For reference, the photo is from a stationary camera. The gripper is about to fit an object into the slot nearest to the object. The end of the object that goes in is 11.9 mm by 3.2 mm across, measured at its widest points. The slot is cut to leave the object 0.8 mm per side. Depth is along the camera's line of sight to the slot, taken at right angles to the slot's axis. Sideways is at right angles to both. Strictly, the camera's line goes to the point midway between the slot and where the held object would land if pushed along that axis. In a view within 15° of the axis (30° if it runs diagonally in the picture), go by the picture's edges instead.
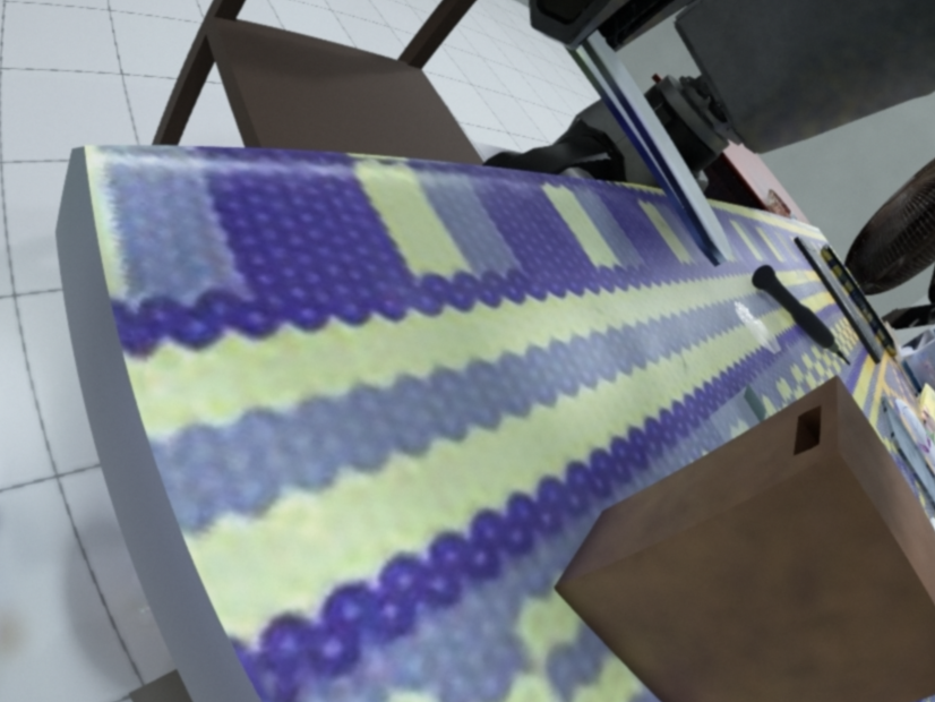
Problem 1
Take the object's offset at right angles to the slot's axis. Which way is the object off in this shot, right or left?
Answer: It's off to the right.
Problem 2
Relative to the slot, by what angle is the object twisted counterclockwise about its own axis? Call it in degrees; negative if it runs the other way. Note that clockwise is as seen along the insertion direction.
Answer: 2
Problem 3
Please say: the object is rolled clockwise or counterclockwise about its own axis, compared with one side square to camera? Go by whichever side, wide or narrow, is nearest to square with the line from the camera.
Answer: clockwise
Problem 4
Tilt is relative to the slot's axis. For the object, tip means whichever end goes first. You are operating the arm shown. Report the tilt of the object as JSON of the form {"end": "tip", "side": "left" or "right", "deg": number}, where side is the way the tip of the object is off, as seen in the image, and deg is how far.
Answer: {"end": "tip", "side": "left", "deg": 9}
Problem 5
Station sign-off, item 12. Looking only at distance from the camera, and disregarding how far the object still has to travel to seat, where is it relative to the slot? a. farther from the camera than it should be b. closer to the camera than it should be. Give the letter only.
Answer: b
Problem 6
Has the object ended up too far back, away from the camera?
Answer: No
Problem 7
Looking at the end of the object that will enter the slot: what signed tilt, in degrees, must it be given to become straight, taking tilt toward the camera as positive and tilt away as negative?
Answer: 3°
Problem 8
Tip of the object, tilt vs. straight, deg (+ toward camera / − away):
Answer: -3°
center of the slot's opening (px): (808, 429)
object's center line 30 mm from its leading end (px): (602, 65)
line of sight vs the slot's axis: 68°
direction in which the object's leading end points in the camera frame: [0.53, 0.85, 0.06]
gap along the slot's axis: 29.1 mm
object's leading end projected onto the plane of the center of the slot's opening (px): (847, 426)
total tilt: 10°
